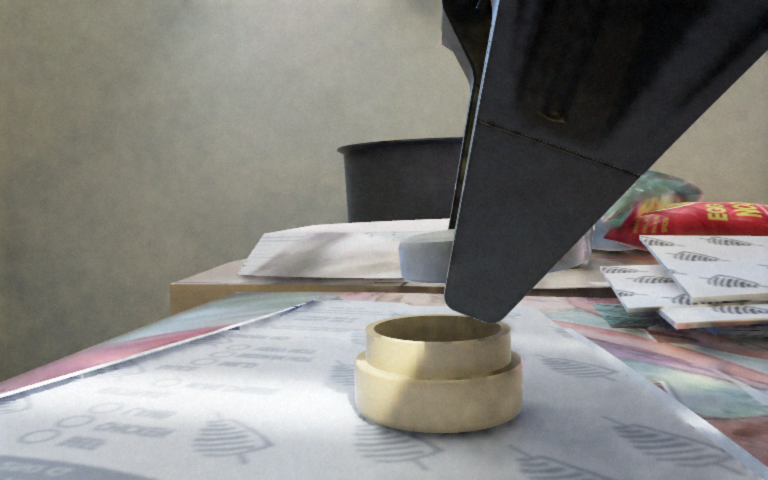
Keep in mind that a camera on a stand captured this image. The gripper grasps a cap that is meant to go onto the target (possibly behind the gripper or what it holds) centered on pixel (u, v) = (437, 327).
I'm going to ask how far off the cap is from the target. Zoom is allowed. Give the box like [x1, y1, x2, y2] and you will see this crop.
[300, 40, 740, 480]
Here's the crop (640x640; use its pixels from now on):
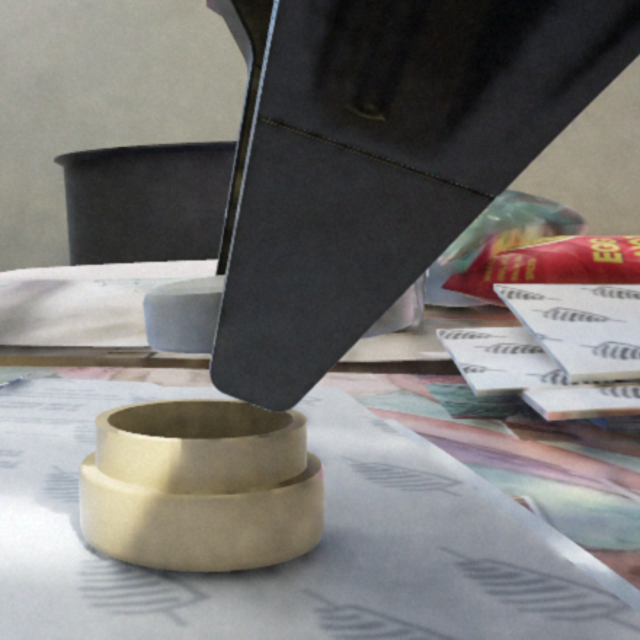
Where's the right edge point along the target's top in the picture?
(307,418)
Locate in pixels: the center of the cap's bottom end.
(277,332)
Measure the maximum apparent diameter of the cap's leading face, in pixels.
267 px
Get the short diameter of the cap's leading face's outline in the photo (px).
31 px
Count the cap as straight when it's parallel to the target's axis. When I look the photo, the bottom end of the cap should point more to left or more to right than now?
left
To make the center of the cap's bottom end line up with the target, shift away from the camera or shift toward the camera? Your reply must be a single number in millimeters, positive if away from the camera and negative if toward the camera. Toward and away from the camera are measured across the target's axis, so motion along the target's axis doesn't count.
6.2
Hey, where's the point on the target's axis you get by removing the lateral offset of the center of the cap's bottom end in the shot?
(198,328)
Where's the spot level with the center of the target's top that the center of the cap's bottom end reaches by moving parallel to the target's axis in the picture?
(278,426)
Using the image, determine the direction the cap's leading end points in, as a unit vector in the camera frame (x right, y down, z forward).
[0.11, 0.99, 0.05]
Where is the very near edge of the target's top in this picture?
(195,442)
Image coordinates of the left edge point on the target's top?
(95,417)
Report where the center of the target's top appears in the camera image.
(199,417)
